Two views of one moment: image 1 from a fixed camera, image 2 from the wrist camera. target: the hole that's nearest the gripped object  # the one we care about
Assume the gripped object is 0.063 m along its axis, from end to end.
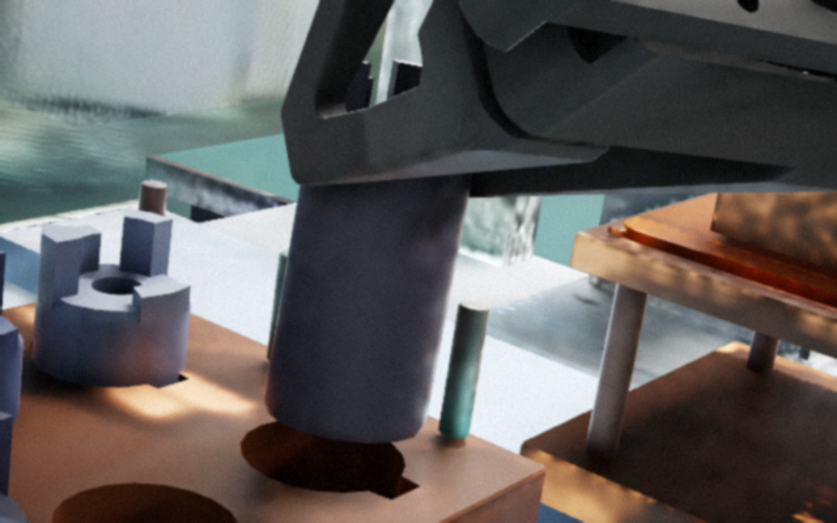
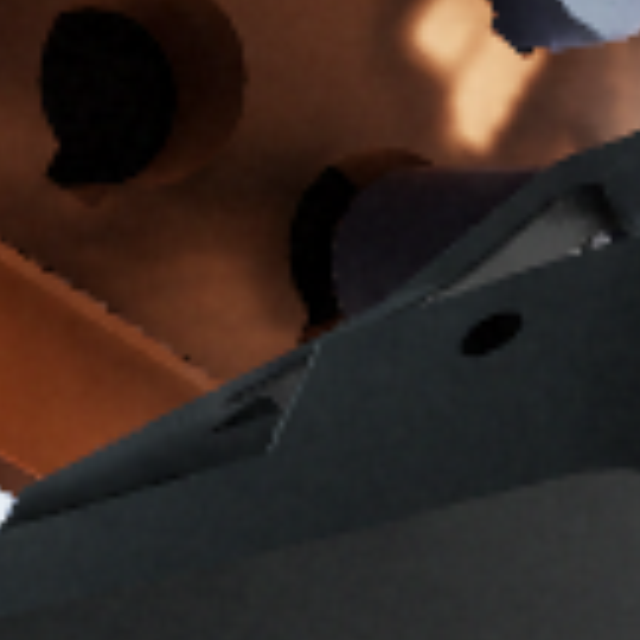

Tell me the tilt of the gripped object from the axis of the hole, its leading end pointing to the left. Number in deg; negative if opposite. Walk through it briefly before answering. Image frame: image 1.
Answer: Leading end at x=342, y=417
50 mm back along its center line: x=391, y=139
If it were straight, that would be at x=380, y=144
The difference has a component of 10.9 px to the right
At about 5.93 px/mm, that's 10.9 / 5.93 = 1.8 mm
Its back end leans asin(1.8 / 50) = 2° that way, so its leading end points to the left
Answer: 2
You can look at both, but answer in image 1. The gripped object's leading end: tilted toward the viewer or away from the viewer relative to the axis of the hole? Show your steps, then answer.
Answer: If it were straight, the gripped object would be seen about 66° from end-on
It's seen about 73° from end-on
Its back end leans 73 - 66 = 7° away from the viewer, so its leading end points toward the viewer
Answer: toward
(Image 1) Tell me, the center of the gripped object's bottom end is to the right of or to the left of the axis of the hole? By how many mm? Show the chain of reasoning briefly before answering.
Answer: Leading end at x=342, y=417, hole at x=333, y=457
Gap along the axis ≈ 6.7 mm
Pushed straight in, it lands at x=337, y=451
Its miss has a component of 2.7 px to the right
Scale that way ≈ 5.65 px/mm
Offset = 2.7 / 5.65 = 0.5 mm
Answer: 0.5 mm right
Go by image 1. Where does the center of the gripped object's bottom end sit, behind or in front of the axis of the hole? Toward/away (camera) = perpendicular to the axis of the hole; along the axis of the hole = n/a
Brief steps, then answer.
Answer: Image 1: leading end at x=342, y=417, hole at x=333, y=457
Image 2: leading end at x=415, y=266, hole at x=378, y=262
Let g be the gap along the axis, d the offset away from image 1's camera, and s the offset to the right in image 1
s ≈ 0.5 mm
In image 1 it looks 7.3 mm out along the axis: 0.9 g + 0.43 d = 7.3
In image 2 it looks 5.3 mm out along the axis: 0.42 g + 0.9 d + 0.13 s = 5.3
Solving: g = 6.9 mm, d = 2.6 mm
Answer: behind
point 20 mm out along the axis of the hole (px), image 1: x=348, y=352
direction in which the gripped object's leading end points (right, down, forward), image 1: [-0.18, 0.97, 0.18]
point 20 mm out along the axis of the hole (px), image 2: x=441, y=268
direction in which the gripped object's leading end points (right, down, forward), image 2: [-0.59, -0.11, 0.80]
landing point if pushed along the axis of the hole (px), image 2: x=395, y=264
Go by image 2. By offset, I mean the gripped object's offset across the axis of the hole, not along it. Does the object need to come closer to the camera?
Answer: Yes.
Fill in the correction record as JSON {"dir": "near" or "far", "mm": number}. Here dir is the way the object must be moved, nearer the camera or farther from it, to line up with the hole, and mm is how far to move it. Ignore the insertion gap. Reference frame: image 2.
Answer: {"dir": "near", "mm": 2.8}
